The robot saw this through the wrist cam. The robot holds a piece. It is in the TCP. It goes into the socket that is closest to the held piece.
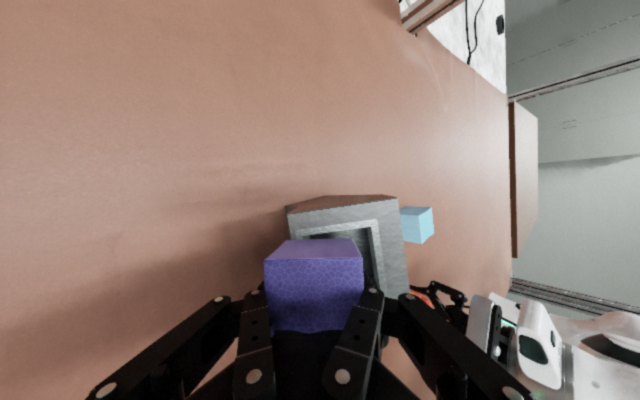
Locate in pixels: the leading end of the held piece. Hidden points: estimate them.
[319, 272]
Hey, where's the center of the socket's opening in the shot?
[341, 265]
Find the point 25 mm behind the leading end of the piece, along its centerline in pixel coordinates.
[318, 284]
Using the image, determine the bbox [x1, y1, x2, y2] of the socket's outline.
[302, 226, 381, 301]
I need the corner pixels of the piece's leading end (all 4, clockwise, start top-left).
[285, 239], [351, 237], [355, 306], [287, 307]
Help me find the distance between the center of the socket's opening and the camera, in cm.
18.7 cm
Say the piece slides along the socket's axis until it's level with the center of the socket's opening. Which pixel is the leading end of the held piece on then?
[320, 270]
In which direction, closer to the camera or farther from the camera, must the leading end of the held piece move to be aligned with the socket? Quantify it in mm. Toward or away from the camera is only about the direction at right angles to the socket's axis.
7.8 mm closer
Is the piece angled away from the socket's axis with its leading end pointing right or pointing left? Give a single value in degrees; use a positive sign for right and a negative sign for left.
-2
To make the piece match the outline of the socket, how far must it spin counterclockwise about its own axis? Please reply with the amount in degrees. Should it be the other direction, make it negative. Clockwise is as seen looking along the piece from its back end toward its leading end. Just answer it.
6
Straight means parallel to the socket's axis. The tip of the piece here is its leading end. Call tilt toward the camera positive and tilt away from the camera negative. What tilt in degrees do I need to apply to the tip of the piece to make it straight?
+5°
